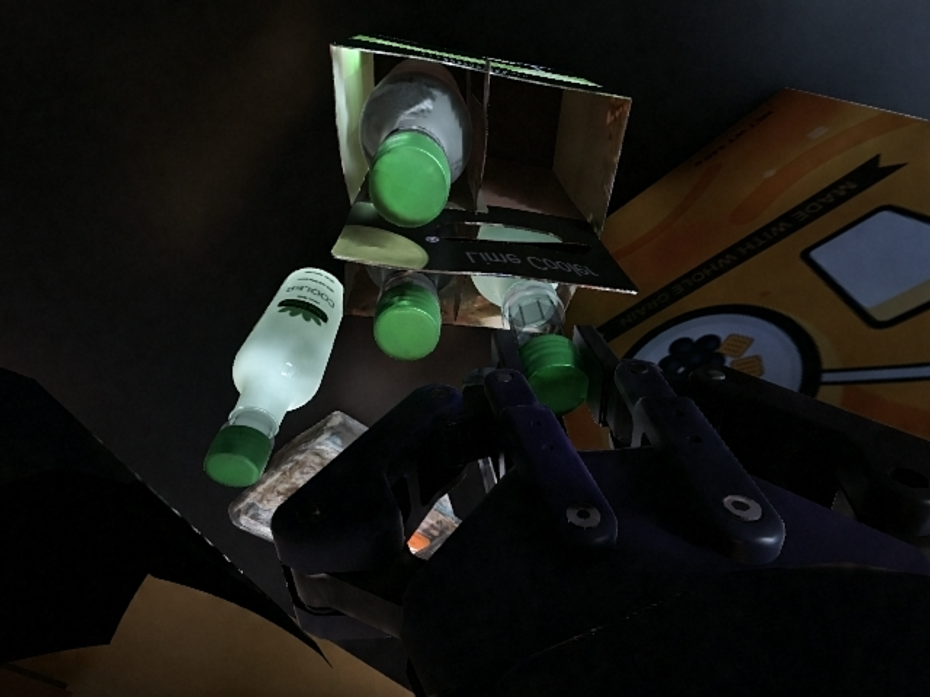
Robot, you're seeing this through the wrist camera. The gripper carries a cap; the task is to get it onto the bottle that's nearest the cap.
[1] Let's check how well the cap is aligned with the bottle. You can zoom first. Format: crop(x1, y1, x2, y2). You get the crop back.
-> crop(480, 280, 630, 430)
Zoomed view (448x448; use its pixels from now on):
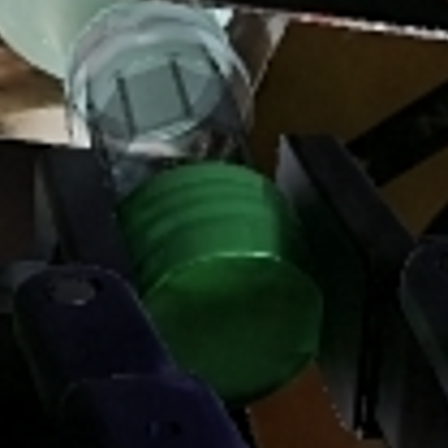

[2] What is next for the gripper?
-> Move the cap 3.6 mm toward the viewer. Then guide it straight on.
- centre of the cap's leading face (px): (194, 243)
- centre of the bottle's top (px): (179, 180)
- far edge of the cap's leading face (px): (215, 316)
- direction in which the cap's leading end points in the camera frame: [-0.06, -0.60, 0.80]
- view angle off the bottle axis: 36 deg
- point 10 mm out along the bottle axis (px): (193, 227)
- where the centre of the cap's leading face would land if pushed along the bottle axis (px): (183, 203)
